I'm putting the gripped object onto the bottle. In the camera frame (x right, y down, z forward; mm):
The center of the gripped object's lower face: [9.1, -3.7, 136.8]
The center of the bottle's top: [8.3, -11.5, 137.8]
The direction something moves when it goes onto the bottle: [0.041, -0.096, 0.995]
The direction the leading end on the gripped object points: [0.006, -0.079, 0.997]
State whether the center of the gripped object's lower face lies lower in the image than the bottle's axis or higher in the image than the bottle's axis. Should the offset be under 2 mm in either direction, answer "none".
Lower
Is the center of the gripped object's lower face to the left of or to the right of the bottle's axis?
Right
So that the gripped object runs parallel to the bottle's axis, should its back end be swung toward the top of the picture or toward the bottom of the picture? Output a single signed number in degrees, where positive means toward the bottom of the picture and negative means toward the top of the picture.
1
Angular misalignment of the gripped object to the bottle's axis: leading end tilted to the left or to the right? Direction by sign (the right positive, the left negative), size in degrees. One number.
-2
